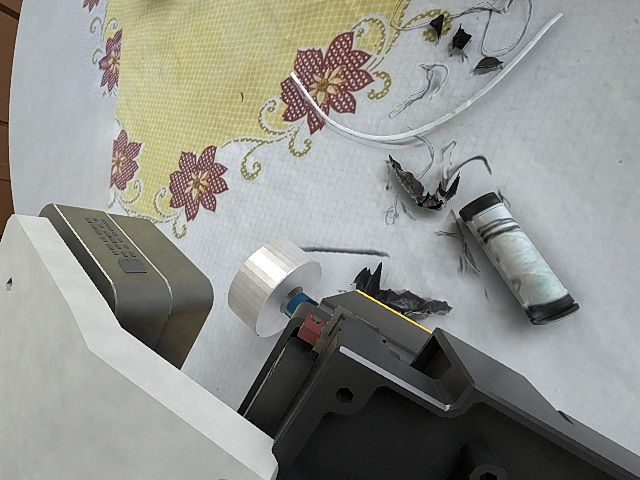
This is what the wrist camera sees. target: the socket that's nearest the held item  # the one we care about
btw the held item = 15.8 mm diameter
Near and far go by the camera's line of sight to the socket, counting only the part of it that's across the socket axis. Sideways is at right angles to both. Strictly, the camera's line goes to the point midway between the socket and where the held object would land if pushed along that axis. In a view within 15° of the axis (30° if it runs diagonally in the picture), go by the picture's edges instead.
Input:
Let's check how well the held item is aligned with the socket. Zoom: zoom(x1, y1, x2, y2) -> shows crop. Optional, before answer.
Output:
zoom(250, 240, 350, 340)
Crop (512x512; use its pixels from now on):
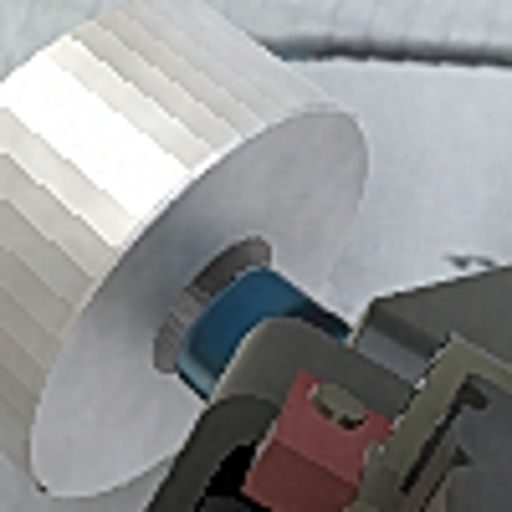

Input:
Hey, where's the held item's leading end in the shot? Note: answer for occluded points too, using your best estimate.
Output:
(226, 322)

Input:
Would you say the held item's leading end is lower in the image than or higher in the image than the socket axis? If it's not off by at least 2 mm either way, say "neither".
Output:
neither

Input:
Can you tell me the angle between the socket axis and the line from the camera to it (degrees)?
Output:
68

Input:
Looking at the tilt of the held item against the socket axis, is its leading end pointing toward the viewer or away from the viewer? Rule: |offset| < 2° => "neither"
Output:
neither

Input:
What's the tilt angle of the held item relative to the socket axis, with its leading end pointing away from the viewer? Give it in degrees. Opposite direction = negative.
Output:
0

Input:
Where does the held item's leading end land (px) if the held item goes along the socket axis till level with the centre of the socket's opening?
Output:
(220, 317)

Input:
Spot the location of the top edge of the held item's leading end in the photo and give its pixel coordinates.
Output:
(272, 267)

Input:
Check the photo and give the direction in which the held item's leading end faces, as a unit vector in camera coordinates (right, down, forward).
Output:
[-0.74, -0.52, 0.43]

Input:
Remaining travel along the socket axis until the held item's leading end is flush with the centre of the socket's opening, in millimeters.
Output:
1 mm

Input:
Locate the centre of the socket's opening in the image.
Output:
(213, 305)

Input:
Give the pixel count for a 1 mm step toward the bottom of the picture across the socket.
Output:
9.9

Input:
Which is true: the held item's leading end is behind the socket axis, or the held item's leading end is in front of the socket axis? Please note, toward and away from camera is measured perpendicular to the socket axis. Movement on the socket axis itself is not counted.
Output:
behind

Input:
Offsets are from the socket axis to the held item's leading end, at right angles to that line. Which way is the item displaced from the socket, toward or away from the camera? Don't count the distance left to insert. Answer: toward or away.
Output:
away
